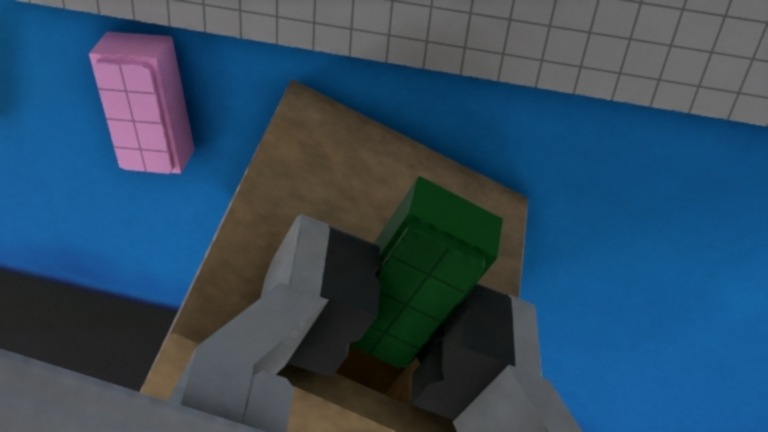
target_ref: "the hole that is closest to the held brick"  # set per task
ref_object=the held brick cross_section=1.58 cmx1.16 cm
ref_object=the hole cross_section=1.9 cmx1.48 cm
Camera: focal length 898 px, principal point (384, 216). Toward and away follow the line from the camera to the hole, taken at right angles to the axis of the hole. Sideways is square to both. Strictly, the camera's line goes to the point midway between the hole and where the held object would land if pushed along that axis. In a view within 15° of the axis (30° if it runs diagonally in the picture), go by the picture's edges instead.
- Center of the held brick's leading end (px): (371, 334)
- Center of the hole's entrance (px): (373, 354)
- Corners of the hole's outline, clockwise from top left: (335, 302), (425, 344), (413, 408), (316, 364)
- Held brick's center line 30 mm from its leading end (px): (452, 226)
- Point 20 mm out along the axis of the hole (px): (424, 290)

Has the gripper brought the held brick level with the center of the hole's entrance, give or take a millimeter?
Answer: No
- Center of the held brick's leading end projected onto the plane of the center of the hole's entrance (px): (364, 343)

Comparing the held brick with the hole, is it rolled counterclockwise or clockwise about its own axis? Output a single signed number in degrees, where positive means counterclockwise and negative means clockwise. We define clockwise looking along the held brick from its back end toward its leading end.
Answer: -1

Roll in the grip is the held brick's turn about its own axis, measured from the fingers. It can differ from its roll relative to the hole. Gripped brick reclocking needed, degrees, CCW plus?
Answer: +8°

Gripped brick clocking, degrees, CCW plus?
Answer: -8°

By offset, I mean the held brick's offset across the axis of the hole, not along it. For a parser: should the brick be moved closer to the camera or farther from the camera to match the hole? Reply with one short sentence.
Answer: It should be moved closer to the camera.

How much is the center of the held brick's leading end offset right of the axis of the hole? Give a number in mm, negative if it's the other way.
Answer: -2

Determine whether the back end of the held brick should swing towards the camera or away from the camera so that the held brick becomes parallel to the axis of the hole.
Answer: Towards

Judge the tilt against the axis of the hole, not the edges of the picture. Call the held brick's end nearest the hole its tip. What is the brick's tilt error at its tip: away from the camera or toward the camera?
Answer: The tip is off by 2° toward the camera.
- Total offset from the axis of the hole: 3 mm
